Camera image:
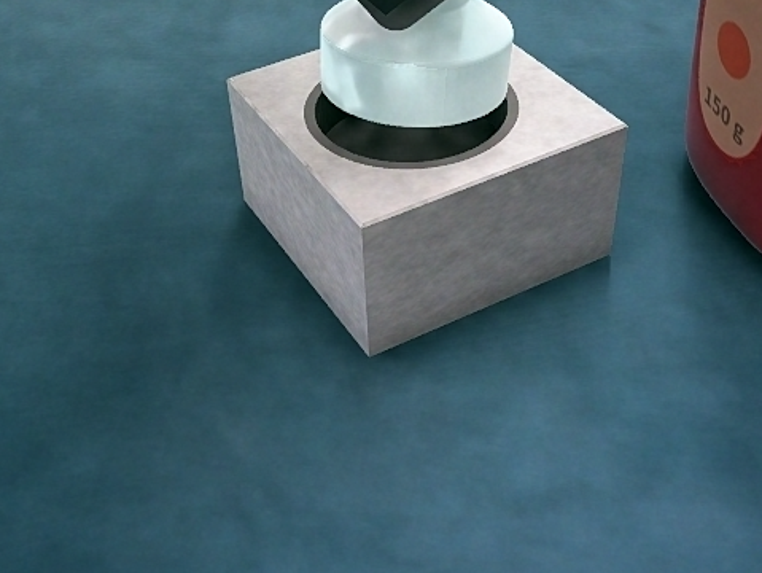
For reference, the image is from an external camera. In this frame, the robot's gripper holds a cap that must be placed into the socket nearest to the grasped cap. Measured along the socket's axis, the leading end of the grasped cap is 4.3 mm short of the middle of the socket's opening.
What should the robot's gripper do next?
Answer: Swing the cap's upper end 4 deg left and 6 deg to the near side, pivoting on its leading end. Move the cap 1 mm left and 2 mm to the near side. Then slide it straight in.
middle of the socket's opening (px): (410, 106)
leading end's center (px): (413, 84)
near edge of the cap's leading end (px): (415, 128)
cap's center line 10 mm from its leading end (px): (415, 43)
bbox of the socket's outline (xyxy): [314, 57, 507, 162]
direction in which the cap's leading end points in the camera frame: [-0.01, 0.81, 0.58]
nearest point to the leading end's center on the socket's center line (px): (410, 89)
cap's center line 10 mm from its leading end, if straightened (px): (412, 45)
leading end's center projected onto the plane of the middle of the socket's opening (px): (413, 100)
